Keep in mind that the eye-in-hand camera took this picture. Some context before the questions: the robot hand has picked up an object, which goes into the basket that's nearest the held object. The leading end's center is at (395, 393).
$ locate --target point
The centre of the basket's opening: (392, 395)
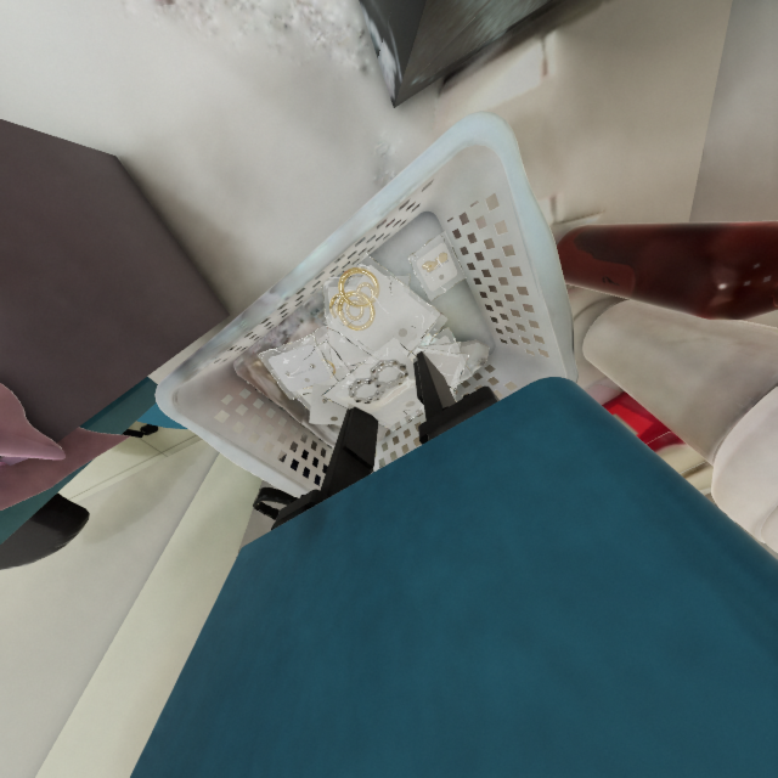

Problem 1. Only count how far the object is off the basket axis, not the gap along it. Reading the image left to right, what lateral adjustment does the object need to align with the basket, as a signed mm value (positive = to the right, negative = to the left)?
-2.4 mm
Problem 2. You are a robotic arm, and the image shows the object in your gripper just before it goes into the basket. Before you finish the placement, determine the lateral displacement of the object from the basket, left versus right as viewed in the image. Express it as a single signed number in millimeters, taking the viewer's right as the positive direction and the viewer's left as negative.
+2.4 mm
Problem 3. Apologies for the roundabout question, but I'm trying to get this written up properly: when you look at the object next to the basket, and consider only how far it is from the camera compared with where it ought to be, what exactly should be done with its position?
Move it farther from the camera
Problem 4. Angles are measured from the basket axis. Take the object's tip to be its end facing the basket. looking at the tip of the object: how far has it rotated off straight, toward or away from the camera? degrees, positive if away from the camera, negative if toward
-16°
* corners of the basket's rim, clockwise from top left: (162, 401), (492, 123), (571, 389), (347, 515)
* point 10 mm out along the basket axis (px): (394, 403)
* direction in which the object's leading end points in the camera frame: [-0.20, -0.73, 0.65]
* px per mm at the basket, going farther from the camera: 1.2
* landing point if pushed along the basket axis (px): (392, 383)
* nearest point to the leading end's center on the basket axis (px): (395, 406)
